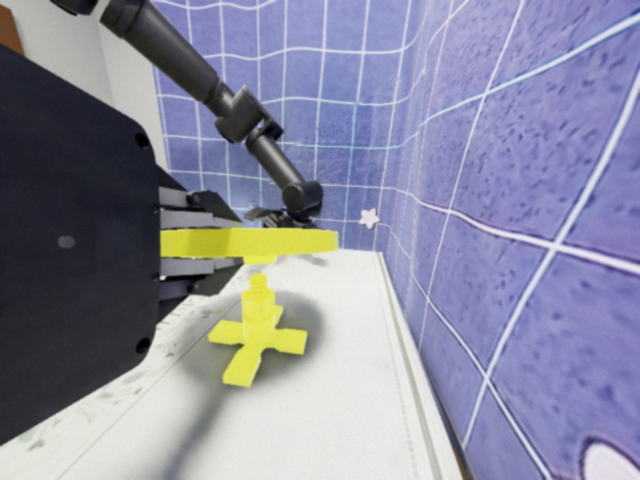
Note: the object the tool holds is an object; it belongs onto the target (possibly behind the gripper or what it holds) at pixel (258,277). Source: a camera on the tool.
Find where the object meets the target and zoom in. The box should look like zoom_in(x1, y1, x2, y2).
zoom_in(220, 200, 320, 300)
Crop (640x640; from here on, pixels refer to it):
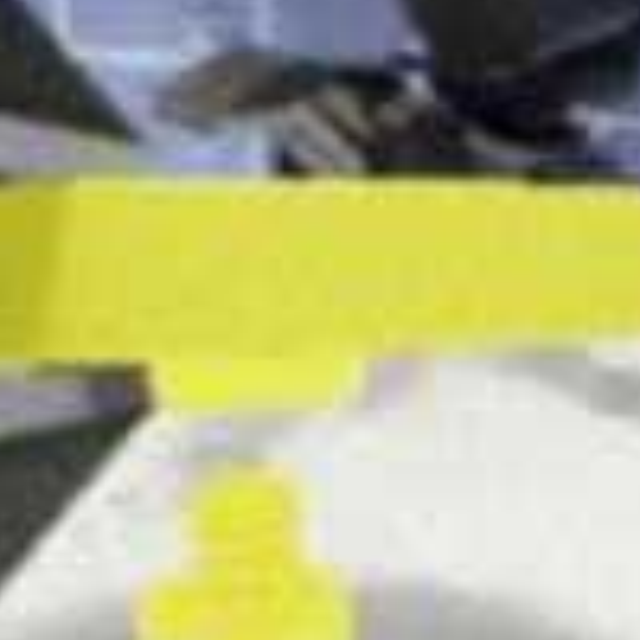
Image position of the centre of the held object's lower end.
(251, 398)
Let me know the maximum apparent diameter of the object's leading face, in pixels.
227
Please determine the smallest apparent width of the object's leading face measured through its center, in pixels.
18
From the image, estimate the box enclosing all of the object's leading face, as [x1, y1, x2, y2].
[134, 389, 361, 410]
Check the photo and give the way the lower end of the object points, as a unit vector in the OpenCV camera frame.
[0.02, 1.00, -0.02]
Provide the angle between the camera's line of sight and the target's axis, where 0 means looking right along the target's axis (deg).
62
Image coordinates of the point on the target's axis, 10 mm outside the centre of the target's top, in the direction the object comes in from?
(243, 447)
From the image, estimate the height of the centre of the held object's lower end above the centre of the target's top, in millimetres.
20.0
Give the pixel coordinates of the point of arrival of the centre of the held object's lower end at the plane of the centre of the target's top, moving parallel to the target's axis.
(253, 493)
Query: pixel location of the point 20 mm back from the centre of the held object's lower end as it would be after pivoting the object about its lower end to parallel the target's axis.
(249, 299)
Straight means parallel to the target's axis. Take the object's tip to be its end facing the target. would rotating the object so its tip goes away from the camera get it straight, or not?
yes
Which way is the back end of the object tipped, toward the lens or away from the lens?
Away from the lens
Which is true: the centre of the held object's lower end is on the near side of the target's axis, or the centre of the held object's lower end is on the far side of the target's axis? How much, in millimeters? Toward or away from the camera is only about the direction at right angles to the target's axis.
Can't tell exactly from this view: somewhere between 6.0 mm to the near side and 6.0 mm to the far side. I'd look again from closer, or from another side.
